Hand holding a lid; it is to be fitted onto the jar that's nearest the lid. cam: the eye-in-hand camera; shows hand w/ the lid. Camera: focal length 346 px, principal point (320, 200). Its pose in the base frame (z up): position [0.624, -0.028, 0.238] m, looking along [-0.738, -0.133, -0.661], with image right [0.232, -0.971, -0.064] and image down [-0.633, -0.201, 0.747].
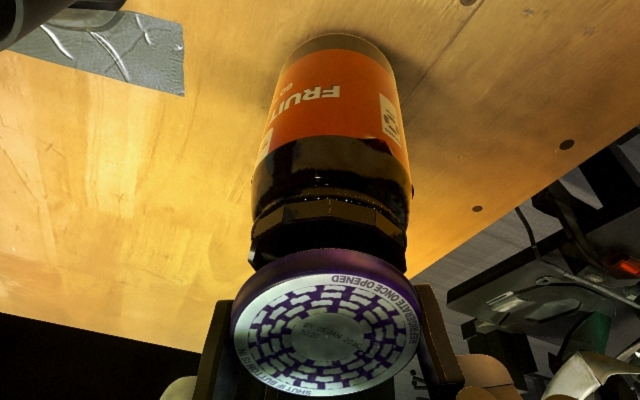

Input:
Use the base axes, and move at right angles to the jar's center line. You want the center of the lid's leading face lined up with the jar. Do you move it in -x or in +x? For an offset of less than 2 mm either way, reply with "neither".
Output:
+x
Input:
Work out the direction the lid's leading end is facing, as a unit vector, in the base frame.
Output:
[-0.32, 0.02, -0.95]
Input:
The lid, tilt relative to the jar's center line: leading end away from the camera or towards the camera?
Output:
Away
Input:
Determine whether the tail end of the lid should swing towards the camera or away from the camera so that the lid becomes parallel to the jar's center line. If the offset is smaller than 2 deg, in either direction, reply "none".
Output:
Away
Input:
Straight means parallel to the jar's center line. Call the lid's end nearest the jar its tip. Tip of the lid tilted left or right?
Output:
Left
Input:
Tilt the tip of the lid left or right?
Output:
Right
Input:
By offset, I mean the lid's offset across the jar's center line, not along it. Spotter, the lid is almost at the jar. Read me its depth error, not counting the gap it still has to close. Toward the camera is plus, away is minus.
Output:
-7 mm
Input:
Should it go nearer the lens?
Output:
Yes
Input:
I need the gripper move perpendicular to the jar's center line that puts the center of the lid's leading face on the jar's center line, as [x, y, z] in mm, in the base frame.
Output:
[6.2, 2.3, 0.0]
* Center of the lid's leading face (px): (326, 320)
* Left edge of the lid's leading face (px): (232, 321)
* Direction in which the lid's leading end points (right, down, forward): [-0.03, -0.51, 0.86]
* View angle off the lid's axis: 50.0 deg
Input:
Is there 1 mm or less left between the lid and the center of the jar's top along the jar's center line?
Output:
No
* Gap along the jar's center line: 19 mm
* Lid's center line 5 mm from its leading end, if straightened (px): (325, 334)
